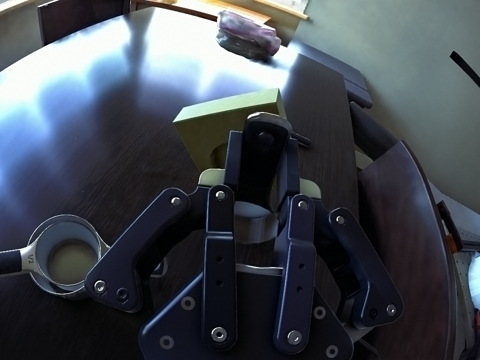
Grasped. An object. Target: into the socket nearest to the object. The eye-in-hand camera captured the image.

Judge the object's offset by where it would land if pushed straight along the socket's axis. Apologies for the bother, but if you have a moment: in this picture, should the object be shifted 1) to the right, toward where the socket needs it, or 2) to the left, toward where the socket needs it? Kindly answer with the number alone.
2
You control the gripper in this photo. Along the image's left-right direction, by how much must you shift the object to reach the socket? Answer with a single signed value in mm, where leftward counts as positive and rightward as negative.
+12.6 mm
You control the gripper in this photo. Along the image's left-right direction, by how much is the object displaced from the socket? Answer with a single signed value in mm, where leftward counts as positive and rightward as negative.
-12.6 mm
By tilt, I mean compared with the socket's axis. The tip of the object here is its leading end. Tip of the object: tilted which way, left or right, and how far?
2° to the left
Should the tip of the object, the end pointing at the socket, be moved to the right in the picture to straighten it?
Yes
